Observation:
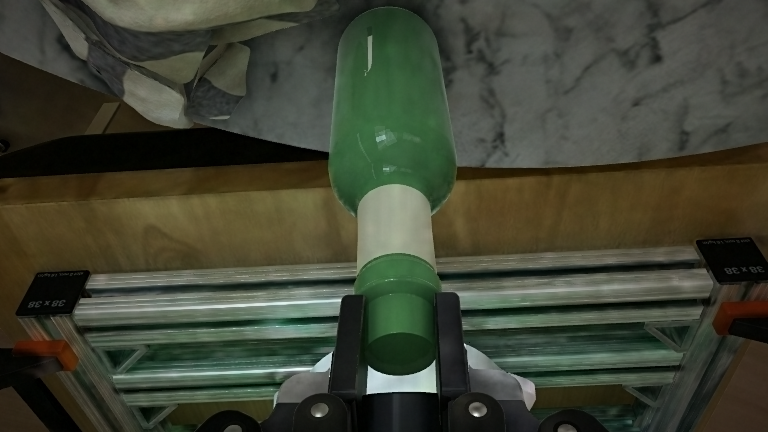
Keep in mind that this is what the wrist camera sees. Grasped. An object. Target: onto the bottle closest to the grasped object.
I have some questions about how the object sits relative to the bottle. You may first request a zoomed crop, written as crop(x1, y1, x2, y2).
crop(350, 292, 490, 432)
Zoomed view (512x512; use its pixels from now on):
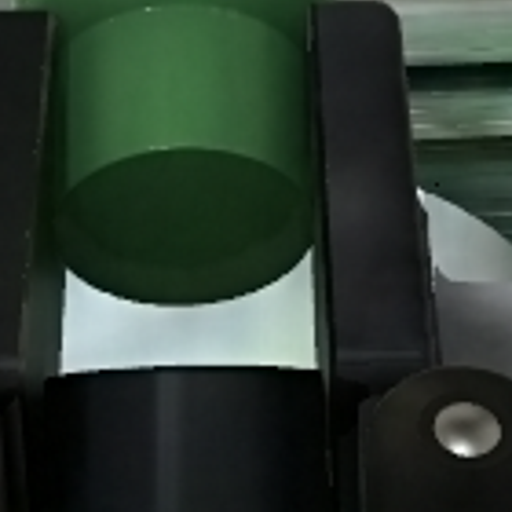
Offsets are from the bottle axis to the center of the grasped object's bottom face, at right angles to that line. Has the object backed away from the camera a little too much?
Yes
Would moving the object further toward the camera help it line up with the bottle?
Yes
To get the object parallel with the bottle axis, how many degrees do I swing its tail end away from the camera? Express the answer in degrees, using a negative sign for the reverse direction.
-27
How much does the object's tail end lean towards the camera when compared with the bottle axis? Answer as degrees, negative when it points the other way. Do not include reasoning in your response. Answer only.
-27
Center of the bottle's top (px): (183,231)
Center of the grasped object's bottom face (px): (187,380)
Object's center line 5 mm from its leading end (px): (189,453)
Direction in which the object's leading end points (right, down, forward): [-0.02, -0.93, 0.36]
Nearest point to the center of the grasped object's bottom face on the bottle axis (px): (188,355)
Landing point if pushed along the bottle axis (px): (182,256)
